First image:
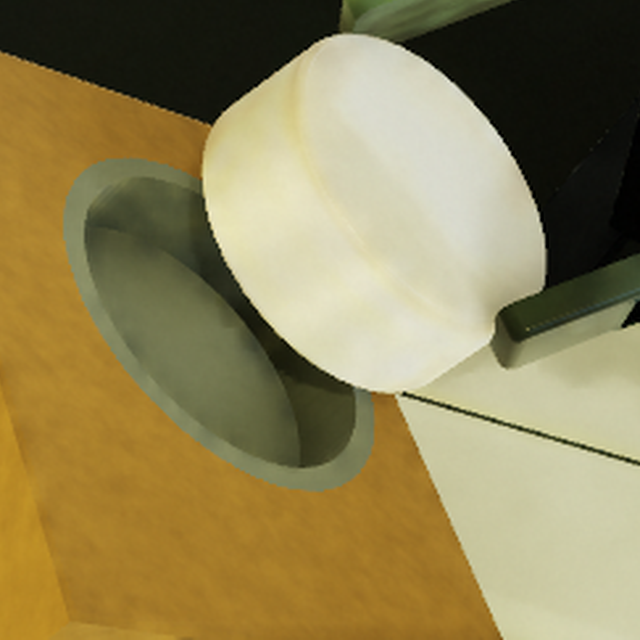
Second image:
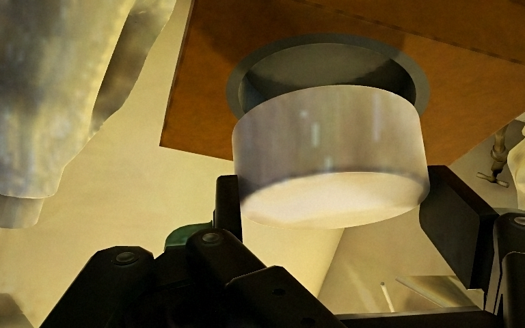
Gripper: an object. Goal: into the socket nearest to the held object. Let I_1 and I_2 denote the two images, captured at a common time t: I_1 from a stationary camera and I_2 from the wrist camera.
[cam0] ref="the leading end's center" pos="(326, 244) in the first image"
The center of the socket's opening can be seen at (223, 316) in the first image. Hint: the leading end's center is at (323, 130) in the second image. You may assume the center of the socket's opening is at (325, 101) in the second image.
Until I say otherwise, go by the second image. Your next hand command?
Tilt the object's back end 7 deg to the left and 6 deg toward the viewer, pivoting on its leading end. Move the object 11.9 mm away from the viewer. Then push it straight in.
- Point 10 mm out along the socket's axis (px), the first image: (258, 284)
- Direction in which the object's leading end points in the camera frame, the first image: [-0.58, 0.52, 0.63]
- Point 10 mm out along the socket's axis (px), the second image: (324, 124)
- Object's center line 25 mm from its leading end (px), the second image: (331, 201)
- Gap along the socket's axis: 19.9 mm
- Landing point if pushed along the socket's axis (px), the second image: (324, 82)
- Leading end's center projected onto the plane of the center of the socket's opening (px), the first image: (256, 307)
